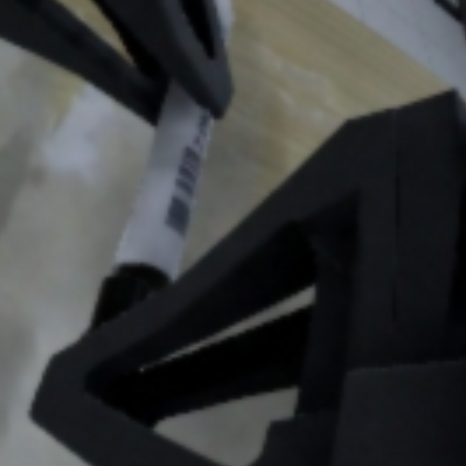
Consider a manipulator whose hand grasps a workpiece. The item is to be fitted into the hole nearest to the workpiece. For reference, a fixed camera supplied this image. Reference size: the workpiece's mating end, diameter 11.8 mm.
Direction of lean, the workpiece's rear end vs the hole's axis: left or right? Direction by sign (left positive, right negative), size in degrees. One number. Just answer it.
-2
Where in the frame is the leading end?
(127, 287)
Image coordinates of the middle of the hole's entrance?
(142, 279)
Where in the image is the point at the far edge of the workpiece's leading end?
(124, 300)
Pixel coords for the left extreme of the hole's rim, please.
(116, 271)
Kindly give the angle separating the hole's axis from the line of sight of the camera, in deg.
61°
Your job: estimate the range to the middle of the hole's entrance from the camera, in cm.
14.0 cm
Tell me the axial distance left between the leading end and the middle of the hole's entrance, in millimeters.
3.0 mm
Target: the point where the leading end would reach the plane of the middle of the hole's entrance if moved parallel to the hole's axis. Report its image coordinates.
(131, 276)
